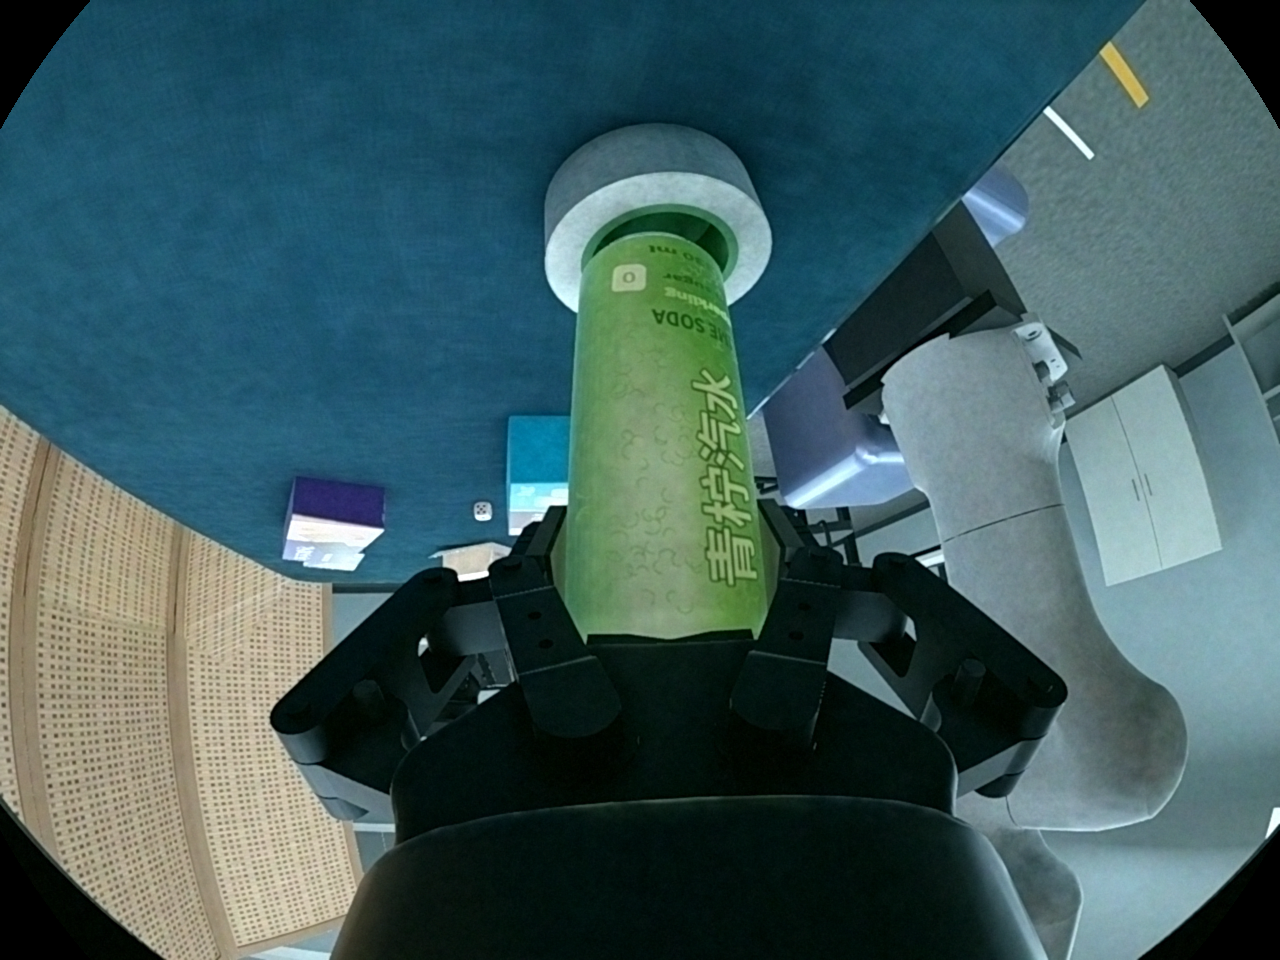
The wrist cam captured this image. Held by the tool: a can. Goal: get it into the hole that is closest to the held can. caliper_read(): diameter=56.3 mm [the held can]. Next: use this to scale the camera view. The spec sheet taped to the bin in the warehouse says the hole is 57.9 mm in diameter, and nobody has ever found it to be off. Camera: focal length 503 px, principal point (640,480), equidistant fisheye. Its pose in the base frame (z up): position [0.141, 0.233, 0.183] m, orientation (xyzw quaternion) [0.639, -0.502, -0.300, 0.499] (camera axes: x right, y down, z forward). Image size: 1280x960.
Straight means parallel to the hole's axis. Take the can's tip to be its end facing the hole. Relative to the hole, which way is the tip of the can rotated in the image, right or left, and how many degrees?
Right, 5 degrees

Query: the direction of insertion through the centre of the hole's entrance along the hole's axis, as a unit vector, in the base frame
[0.00, 0.00, -1.00]

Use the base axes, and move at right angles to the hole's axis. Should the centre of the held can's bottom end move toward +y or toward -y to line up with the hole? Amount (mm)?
-y, 5.8 mm

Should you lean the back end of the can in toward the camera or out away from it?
away

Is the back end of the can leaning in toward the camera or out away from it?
toward

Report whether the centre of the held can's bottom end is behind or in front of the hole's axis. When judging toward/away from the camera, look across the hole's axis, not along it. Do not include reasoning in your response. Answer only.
in front

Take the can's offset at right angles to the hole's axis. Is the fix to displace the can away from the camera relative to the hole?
Yes

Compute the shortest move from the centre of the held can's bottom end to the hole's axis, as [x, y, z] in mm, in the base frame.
[-0.3, -5.8, 0.0]

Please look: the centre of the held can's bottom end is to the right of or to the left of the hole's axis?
left

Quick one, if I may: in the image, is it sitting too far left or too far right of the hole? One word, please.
left

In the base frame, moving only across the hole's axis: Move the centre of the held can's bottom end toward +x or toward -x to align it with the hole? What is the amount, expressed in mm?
-x, 0.3 mm
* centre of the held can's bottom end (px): (650,278)
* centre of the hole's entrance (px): (660,263)
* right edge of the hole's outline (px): (728,252)
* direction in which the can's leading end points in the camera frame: [-0.02, -0.91, 0.41]
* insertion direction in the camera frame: [-0.12, -0.94, 0.32]
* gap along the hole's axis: 10.0 mm
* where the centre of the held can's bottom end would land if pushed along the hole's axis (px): (647,260)
